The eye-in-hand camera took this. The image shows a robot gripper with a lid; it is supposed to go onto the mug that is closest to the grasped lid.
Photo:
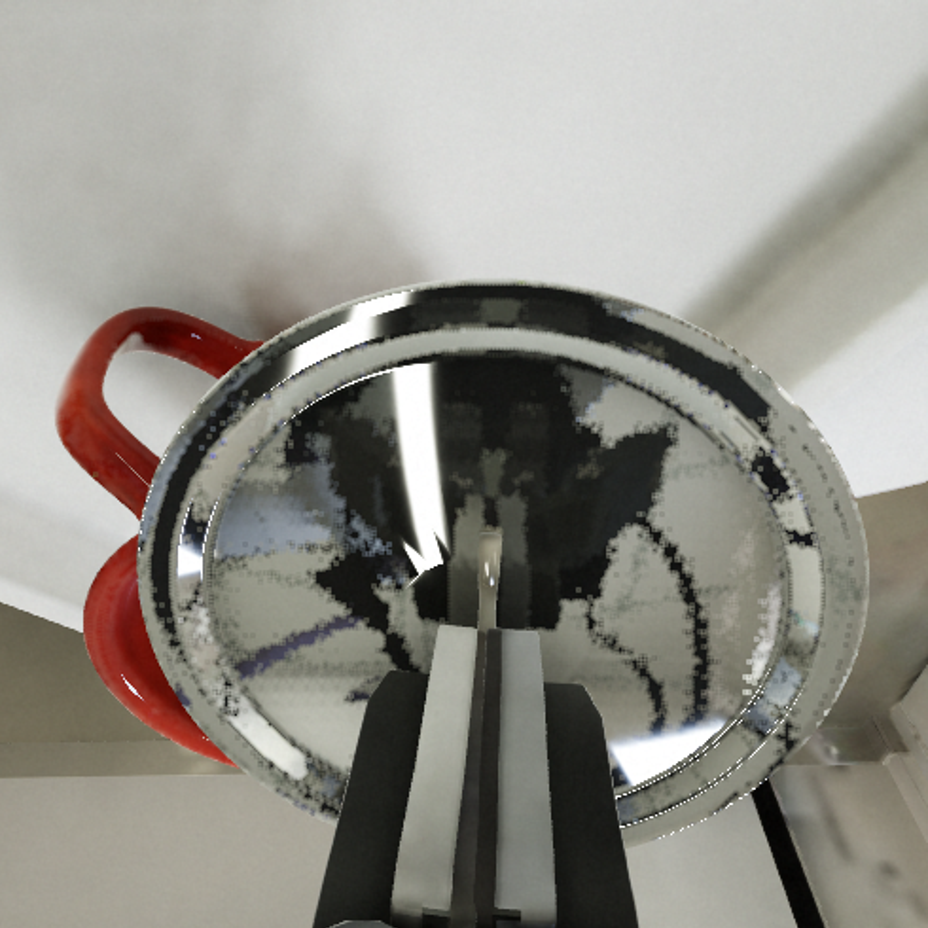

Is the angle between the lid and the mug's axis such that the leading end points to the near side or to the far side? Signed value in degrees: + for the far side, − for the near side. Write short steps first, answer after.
Leading end at [485, 625]
10 mm back along its center line: [483, 674]
If it were straight, that would be at [487, 685]
The difference has a component of 9.1 px to the near side
At about 4.32 px/mm, that's 9.1 / 4.32 = 2.1 mm
Its rear end leans asin(2.1 / 10) = 12° that way, so its leading end points to the far side
Final answer: +12

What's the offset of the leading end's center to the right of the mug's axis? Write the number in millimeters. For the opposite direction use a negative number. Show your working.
Leading end at [485, 625], mug at [328, 678]
Gap along the axis ≈ 12.3 mm
Pushed straight on, it lands at [482, 564]
Its miss has a component of 142.9 px right
Scale that way ≈ 5.57 px/mm
Offset = 142.9 / 5.57 = 25.7 mm
Final answer: +25.7

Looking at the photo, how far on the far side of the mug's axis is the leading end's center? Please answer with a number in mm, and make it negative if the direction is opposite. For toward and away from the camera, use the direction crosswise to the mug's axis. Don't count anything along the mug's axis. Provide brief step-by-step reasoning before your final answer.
Leading end at [485, 625], mug at [328, 678]
Gap along the axis ≈ 12.3 mm
Pushed straight on, it lands at [482, 564]
Its miss has a component of 124.3 px to the near side
Scale that way ≈ 3.46 px/mm
Offset = 124.3 / 3.46 = 35.9 mm
Final answer: -35.9

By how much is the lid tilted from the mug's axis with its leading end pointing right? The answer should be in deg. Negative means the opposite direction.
+5

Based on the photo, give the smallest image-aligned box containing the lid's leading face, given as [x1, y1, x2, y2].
[196, 332, 798, 817]

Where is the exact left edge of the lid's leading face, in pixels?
[196, 586]

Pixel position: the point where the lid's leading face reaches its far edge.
[448, 814]

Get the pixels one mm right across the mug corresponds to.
5.1

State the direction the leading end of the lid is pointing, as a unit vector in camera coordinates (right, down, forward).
[0.08, -0.46, 0.89]

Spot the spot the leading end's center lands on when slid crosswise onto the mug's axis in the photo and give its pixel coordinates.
[317, 737]

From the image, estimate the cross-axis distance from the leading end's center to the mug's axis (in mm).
44.1 mm

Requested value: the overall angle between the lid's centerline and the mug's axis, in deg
13°
